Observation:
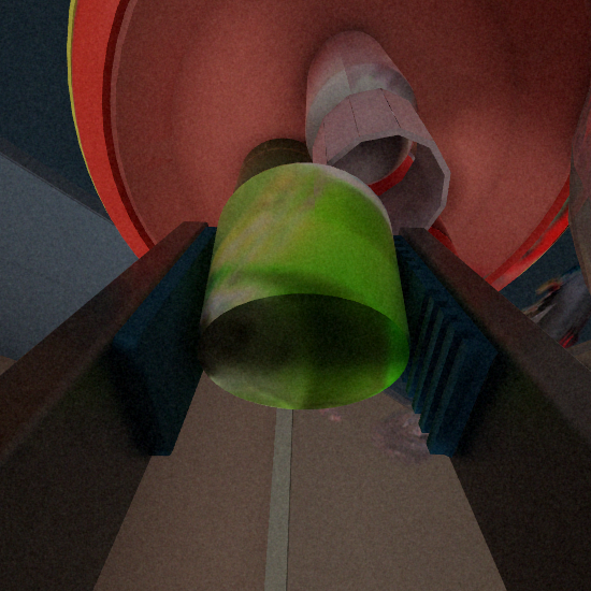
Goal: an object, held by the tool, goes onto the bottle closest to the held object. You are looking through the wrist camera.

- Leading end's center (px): x=304, y=245
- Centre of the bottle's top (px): x=380, y=201
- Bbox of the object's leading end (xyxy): [218, 160, 390, 302]
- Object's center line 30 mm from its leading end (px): x=303, y=348
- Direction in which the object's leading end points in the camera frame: [0.01, -0.77, 0.64]
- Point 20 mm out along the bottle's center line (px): x=393, y=248
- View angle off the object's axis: 38°
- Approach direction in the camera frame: [0.01, -0.75, 0.66]
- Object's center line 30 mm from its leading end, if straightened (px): x=303, y=346
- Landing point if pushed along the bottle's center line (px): x=304, y=213
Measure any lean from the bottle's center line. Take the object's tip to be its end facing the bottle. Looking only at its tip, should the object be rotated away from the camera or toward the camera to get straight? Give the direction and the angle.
Away from the camera, 2°
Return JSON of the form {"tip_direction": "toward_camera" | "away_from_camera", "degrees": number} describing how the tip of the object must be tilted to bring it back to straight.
{"tip_direction": "away_from_camera", "degrees": 2}
